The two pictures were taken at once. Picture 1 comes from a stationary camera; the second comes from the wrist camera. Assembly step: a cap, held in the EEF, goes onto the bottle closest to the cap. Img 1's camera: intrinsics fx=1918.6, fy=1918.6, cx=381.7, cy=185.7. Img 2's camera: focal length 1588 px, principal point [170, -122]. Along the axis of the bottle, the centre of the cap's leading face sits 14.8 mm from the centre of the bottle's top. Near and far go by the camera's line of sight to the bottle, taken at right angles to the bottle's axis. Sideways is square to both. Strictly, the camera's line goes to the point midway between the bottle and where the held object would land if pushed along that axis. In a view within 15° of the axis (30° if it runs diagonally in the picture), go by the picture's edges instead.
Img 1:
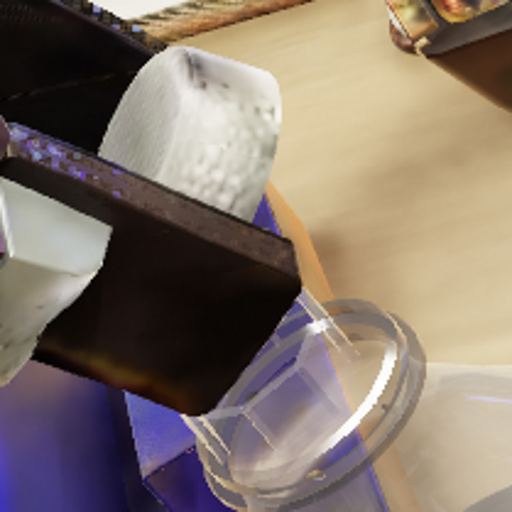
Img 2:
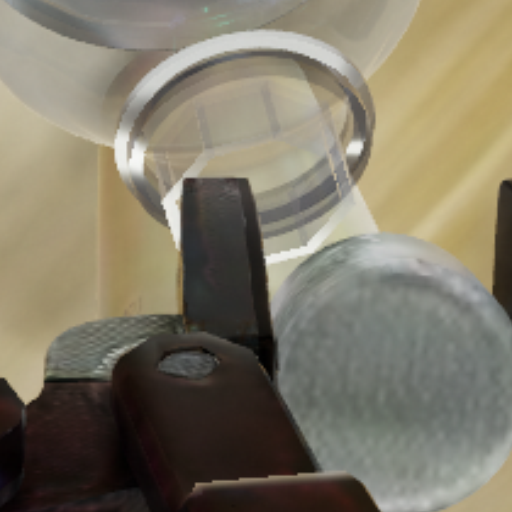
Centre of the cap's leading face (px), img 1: [223, 178]
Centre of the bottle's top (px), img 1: [244, 351]
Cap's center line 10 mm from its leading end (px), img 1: [144, 149]
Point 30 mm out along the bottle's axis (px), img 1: [90, 166]
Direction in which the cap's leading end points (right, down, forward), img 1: [0.84, 0.32, 0.43]
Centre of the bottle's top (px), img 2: [260, 203]
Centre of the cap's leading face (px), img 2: [380, 355]
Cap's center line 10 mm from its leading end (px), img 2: [401, 396]
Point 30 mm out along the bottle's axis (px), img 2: [321, 445]
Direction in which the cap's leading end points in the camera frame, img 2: [-0.08, -0.11, 0.99]
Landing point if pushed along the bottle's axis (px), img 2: [347, 246]
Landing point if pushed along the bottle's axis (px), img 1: [291, 266]

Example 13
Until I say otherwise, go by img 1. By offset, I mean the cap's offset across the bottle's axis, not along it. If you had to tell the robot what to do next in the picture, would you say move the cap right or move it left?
I'd say move it left.

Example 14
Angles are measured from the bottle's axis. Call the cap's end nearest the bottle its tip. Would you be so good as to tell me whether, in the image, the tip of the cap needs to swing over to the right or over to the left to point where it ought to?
It needs to swing 29.3° over to the left.

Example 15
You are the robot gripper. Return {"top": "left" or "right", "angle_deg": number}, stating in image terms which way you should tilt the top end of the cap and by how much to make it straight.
{"top": "right", "angle_deg": 29.3}

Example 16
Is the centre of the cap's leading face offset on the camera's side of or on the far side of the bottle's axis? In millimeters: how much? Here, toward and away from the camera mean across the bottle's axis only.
8.0 mm to the far side

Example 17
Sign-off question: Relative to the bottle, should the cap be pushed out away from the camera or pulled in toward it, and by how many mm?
In toward the camera, 8.0 mm
